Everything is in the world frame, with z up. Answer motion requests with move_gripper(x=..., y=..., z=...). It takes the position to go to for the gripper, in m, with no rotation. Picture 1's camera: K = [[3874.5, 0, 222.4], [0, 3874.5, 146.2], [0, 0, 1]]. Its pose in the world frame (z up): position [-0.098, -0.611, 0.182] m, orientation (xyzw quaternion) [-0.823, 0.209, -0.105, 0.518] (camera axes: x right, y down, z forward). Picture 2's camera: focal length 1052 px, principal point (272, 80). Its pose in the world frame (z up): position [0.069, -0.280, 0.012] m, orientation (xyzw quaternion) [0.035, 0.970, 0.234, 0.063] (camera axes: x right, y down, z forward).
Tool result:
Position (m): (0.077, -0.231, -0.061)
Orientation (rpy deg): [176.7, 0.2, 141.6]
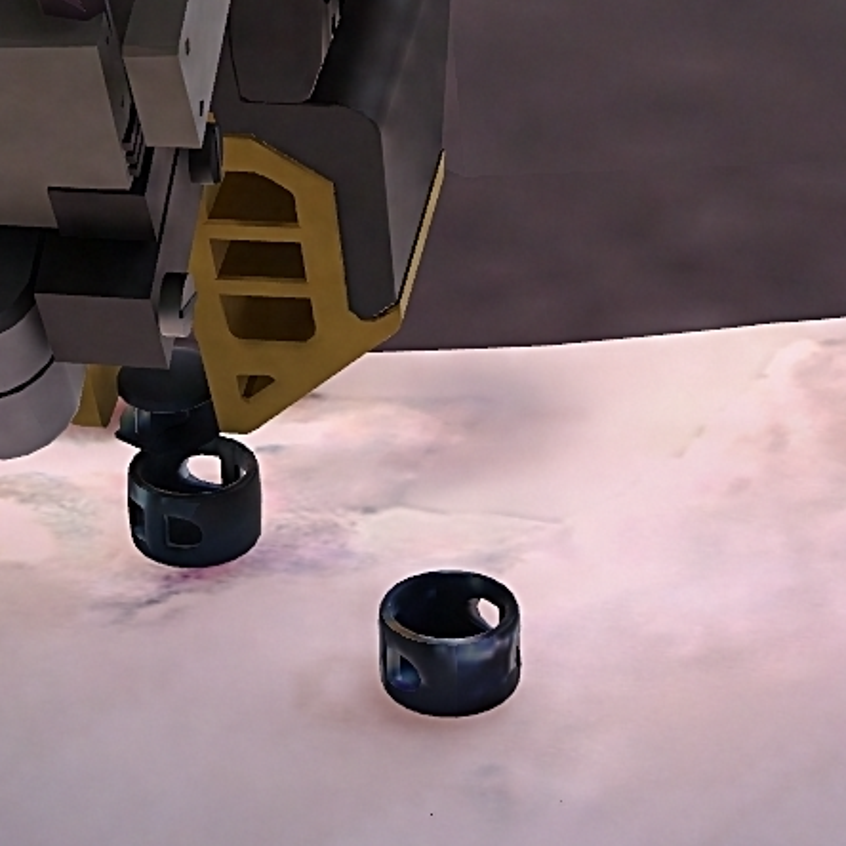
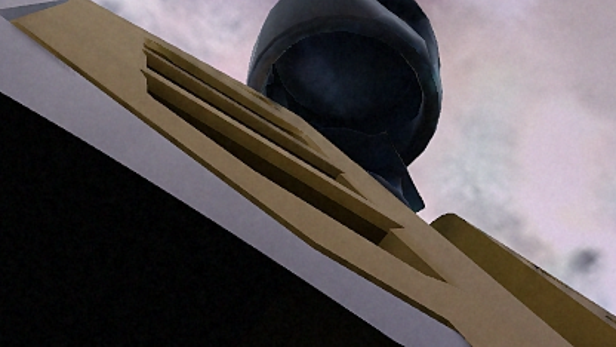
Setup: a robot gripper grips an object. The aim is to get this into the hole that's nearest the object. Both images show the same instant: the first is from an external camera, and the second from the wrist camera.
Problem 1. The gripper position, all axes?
(0.077, -0.231, -0.061)
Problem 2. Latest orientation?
[176.7, 0.2, 141.6]
